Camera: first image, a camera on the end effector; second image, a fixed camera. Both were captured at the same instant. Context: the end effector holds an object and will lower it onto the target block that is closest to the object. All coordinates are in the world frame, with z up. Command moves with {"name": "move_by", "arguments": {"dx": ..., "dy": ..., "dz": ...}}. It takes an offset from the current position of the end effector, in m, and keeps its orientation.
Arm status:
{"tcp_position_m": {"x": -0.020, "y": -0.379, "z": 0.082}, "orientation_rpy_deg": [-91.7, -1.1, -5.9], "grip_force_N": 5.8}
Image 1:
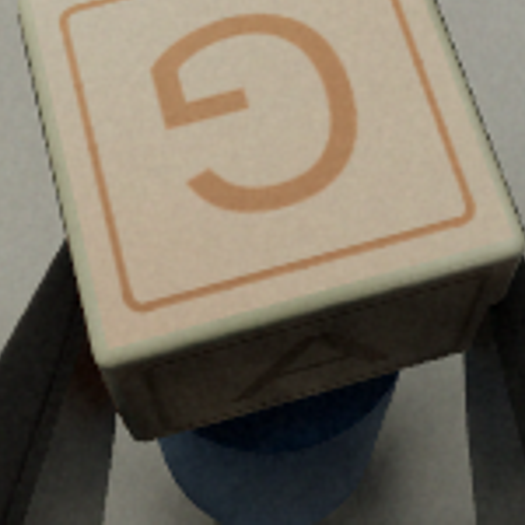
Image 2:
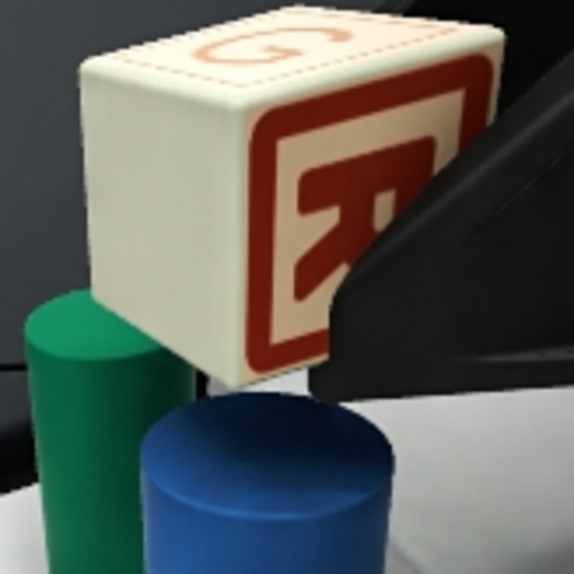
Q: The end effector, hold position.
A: {"name": "move_by", "arguments": {"dx": 0.000, "dy": 0.000, "dz": 0.000}}
